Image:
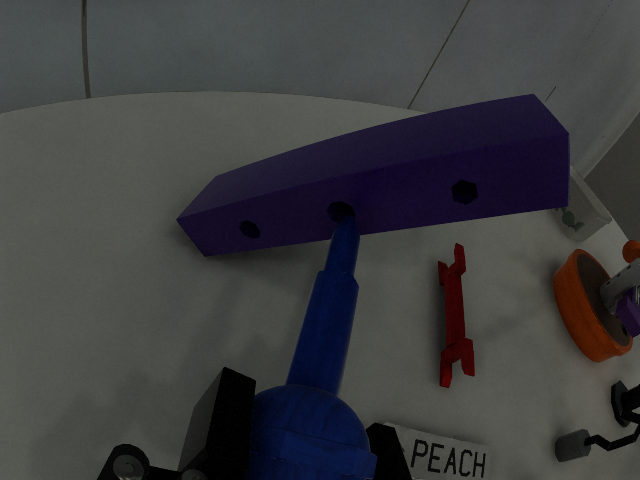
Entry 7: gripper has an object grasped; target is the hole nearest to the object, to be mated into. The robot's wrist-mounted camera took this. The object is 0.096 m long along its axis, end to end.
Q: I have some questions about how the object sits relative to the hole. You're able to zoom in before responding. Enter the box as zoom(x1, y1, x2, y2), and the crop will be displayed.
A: zoom(290, 150, 410, 270)
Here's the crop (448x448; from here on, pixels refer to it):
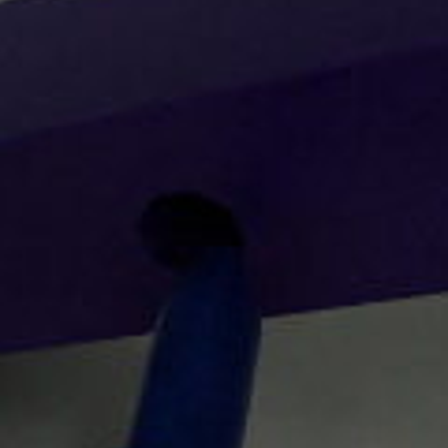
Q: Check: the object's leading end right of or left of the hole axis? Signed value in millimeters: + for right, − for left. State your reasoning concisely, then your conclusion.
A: Leading end at (223, 258), hole at (190, 235)
Gap along the axis ≈ 4.4 mm
Pushed straight in, it lands at (233, 230)
Its miss has a component of 38.3 px right
Scale that way ≈ 10.02 px/mm
Offset = 38.3 / 10.02 = 3.8 mm
Answer: +3.8
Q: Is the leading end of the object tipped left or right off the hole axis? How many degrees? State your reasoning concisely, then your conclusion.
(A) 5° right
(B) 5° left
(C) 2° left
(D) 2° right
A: Leading end at (223, 258)
20 mm back along its center line: (190, 415)
If it were straight, that would be at (170, 405)
The difference has a component of 22.1 px right
At about 11.79 px/mm, that's 22.1 / 11.79 = 1.9 mm
Its back end leans asin(1.9 / 20) = 5° that way, so its leading end points left
Answer: B
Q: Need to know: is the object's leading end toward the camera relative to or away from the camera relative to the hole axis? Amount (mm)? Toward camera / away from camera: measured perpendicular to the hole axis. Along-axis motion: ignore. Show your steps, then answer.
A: Leading end at (223, 258), hole at (190, 235)
Gap along the axis ≈ 4.4 mm
Pushed straight in, it lands at (233, 230)
Its miss has a component of 19.7 px toward the camera
Scale that way ≈ 7.64 px/mm
Offset = 19.7 / 7.64 = 2.6 mm
Answer: Toward, 2.6 mm
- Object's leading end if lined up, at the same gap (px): (179, 262)
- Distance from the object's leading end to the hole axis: 4.6 mm
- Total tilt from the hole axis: 6°
